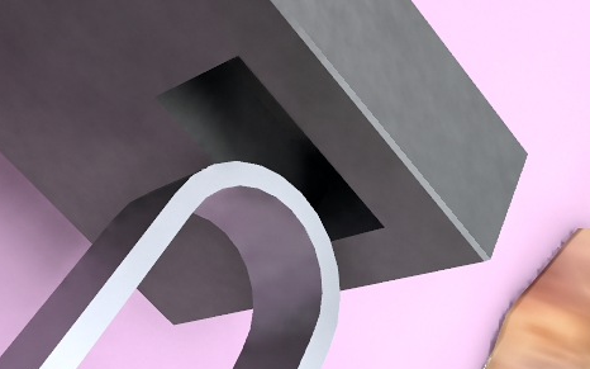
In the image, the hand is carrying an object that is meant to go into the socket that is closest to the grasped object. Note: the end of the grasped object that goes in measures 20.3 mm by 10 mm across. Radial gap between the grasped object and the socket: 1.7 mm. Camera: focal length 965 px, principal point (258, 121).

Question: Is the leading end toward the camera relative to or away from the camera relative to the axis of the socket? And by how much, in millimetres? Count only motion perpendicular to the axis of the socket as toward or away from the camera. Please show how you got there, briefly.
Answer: Leading end at (267, 206), socket at (268, 161)
Gap along the axis ≈ 6.9 mm
Pushed straight in, it lands at (295, 157)
Its miss has a component of 17.3 px toward the camera
Scale that way ≈ 6.16 px/mm
Offset = 17.3 / 6.16 = 2.8 mm
Answer: Toward, 2.8 mm
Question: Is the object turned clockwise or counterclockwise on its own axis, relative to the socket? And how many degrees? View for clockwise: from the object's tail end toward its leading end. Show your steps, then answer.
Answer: Across its leading end, its midline runs from (231, 167) to (302, 243)
Matched to the socket, that would run from (232, 167) to (300, 243)
So it's rolled about 2° counterclockwise
Answer: Counterclockwise, 2 degrees
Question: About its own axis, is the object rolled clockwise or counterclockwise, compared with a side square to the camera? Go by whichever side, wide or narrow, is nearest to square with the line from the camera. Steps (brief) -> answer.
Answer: Across its leading end, its midline runs from (231, 167) to (302, 243)
Square to the camera, that would run from (220, 177) to (314, 235)
So it's rolled about 25° clockwise
Answer: Clockwise
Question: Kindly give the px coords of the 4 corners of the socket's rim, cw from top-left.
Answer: (154, 96), (238, 55), (385, 227), (294, 250)
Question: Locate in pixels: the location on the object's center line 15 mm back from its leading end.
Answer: (193, 327)
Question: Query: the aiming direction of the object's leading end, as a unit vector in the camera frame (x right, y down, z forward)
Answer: [0.43, -0.64, 0.63]
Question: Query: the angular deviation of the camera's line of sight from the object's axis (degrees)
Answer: 55 degrees
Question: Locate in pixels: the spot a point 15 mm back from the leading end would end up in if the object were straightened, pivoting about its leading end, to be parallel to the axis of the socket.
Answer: (195, 328)
